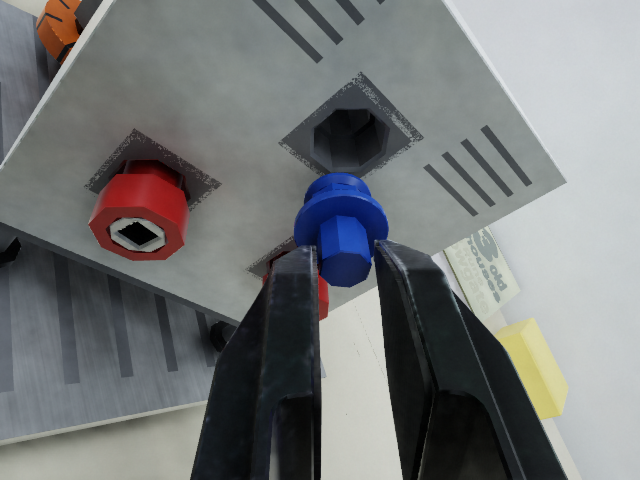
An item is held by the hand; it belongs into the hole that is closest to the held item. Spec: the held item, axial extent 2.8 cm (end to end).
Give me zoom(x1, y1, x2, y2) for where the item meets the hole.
zoom(240, 80, 500, 340)
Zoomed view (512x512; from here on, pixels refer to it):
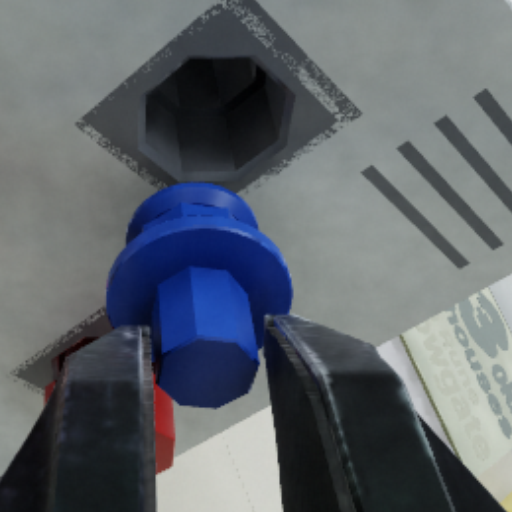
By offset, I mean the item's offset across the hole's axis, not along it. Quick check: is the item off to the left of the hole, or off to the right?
It's off to the left.
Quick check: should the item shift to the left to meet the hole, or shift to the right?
It should shift to the right.
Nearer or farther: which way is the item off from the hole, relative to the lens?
Farther
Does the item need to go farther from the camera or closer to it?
Closer to the camera, by 10 mm.
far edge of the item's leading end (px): (199,279)
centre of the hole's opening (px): (214,120)
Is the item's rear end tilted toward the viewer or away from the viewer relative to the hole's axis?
toward
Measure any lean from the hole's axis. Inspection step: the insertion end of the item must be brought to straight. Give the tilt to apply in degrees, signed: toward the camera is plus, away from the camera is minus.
9°
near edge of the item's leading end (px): (181,178)
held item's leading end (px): (191,231)
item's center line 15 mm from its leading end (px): (199,301)
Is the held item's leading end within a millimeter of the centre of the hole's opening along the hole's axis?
no
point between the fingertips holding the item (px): (197,340)
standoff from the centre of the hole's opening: 10 mm
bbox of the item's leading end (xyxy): [128, 177, 253, 280]
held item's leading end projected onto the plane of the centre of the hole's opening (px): (184,181)
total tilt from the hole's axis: 9°
